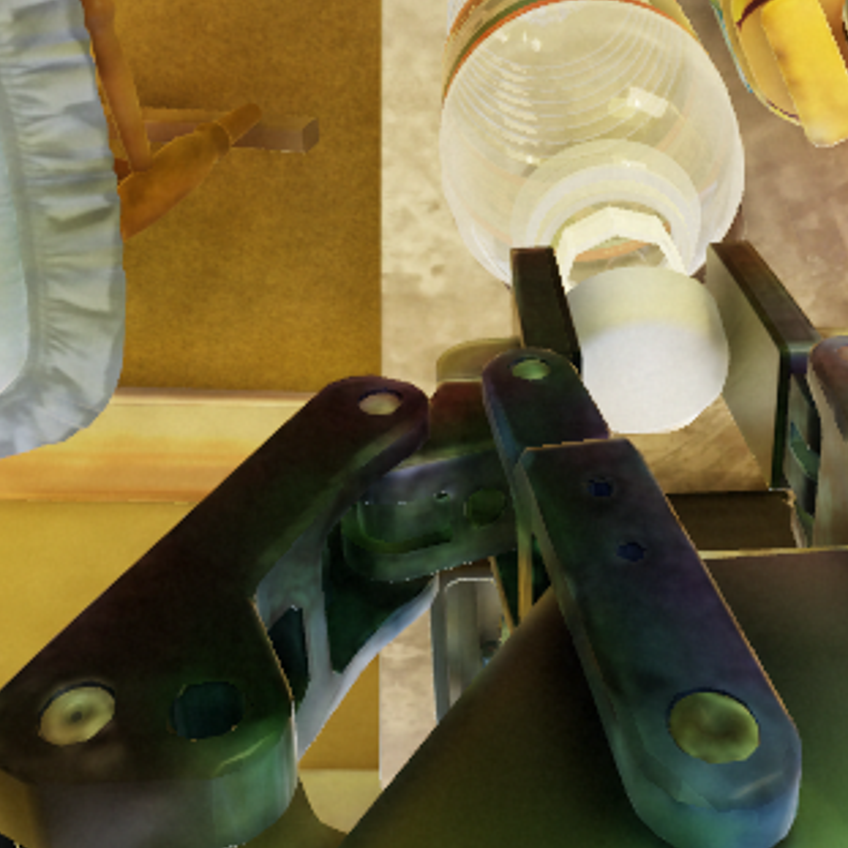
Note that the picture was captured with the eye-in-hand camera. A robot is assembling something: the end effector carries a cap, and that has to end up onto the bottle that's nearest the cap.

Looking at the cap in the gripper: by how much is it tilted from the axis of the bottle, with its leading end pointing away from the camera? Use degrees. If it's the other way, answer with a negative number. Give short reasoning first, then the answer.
Leading end at (631, 328)
10 mm back along its center line: (641, 376)
If it were straight, that would be at (641, 367)
The difference has a component of 9.3 px farther from the camera
At about 5.2 px/mm, that's 9.3 / 5.2 = 1.8 mm
Its rear end leans asin(1.8 / 10) = 10° that way, so its leading end points closer to the camera
So: -10

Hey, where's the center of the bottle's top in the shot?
(620, 284)

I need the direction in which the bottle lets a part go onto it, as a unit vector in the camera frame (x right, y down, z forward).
[0.00, -0.44, 0.90]

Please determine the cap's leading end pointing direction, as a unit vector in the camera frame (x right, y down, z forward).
[-0.02, -0.60, 0.80]

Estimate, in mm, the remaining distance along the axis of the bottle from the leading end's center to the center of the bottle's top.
13.0 mm

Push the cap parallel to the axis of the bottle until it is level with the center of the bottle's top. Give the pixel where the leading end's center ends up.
(620, 284)

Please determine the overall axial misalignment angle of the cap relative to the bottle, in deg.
10°
